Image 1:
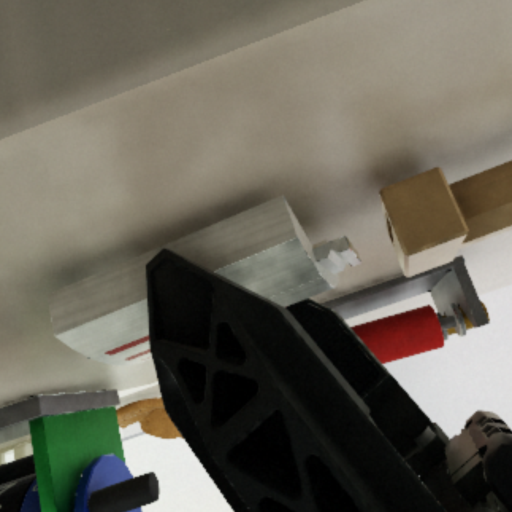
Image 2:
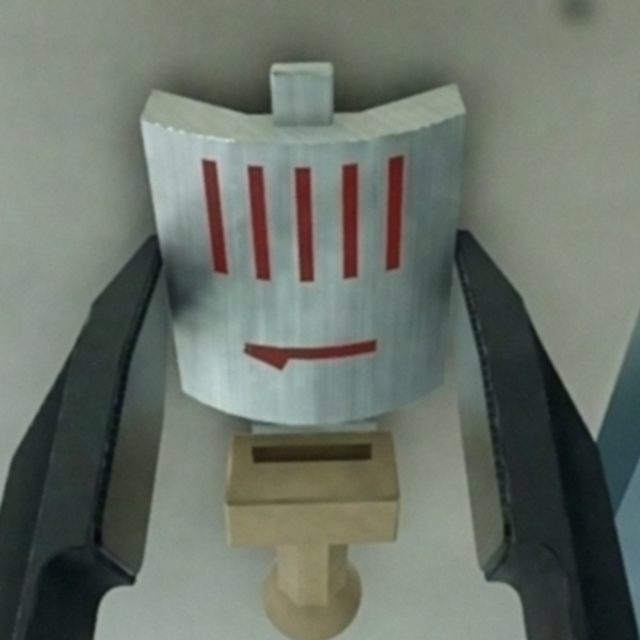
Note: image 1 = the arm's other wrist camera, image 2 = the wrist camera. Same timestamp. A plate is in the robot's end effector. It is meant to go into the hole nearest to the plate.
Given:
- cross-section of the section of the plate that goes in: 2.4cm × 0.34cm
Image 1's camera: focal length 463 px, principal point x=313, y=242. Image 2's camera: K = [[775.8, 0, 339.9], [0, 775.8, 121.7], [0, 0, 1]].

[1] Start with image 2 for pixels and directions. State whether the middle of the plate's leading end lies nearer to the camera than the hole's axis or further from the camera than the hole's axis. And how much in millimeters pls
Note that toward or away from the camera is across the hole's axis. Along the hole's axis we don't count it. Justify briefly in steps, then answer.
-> Image 2: leading end at x=314, y=425, hole at x=312, y=453
Image 1: leading end at x=354, y=250, hole at x=389, y=230
Let g be the gap along the axis, d the offset away from image 2's camera, and s the offset to the right in image 2
s ≈ 0.5 mm
In image 2 it looks 4.9 mm out along the axis: 0.62 g + 0.78 d = 4.9
In image 1 it looks 10.2 mm out along the axis: 1.0 g + 0.01 d - 0.05 s = 10.2
Solving: g = 10.2 mm, d = -1.9 mm
So: Nearer, 1.9 mm
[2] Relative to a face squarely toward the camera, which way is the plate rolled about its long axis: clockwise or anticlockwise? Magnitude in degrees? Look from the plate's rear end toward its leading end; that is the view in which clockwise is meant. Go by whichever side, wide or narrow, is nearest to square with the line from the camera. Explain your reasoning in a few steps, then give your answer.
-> Across its leading end, its midline runs from x=253, y=427 to x=376, y=424
Square to the camera, that would run from x=253, y=429 to x=375, y=422
So it's rolled about 2° clockwise
So: Clockwise, 2°
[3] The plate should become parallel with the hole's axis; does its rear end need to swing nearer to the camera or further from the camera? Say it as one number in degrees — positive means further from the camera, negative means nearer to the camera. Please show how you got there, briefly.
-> If it were straight, the plate would be seen about 40° from end-on
It's seen about 39° from end-on
Its rear end leans 40 - 39 = 1° nearer to the camera, so its leading end points further from the camera
So: 1
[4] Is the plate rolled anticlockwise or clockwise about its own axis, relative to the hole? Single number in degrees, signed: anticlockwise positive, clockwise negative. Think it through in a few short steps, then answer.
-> Across its leading end, its midline runs from x=253, y=427 to x=376, y=424
Matched to the hole, that would run from x=253, y=428 to x=376, y=423
So it's rolled about 1° clockwise
So: -1
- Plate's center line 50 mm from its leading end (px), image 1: x=182, y=318
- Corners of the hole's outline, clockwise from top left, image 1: x=385, y=210, x=390, y=225, x=393, y=246, x=389, y=234
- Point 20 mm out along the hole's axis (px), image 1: x=317, y=256
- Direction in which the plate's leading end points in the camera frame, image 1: [0.92, -0.37, -0.13]
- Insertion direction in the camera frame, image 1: [0.93, -0.34, -0.11]
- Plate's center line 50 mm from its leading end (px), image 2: x=307, y=219
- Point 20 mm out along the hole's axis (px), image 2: x=312, y=382
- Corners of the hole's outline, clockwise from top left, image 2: x=253, y=446, x=370, y=443, x=371, y=459, x=252, y=462
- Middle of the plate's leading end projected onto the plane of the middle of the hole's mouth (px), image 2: x=314, y=460
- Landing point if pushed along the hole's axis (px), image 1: x=392, y=236
